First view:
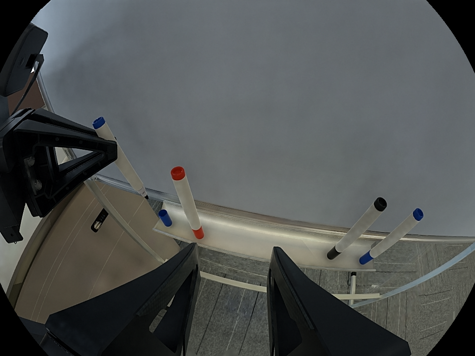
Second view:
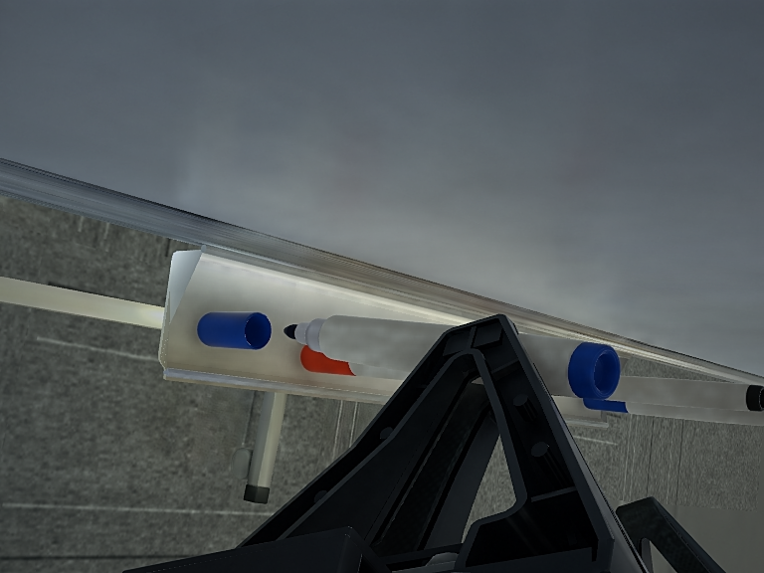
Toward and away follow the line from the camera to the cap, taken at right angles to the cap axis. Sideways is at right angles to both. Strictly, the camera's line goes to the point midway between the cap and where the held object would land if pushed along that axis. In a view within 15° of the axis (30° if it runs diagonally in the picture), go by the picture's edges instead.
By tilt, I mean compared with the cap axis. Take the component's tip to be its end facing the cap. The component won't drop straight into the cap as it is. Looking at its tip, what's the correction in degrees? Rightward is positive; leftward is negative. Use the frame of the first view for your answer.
-5°
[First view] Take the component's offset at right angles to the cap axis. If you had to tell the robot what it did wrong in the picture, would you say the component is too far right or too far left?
I'd say it's too far left.
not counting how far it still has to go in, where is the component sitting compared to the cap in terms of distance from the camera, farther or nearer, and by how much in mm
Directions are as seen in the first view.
farther, 8 mm
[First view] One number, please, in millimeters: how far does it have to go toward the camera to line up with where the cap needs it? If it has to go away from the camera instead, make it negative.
+8 mm
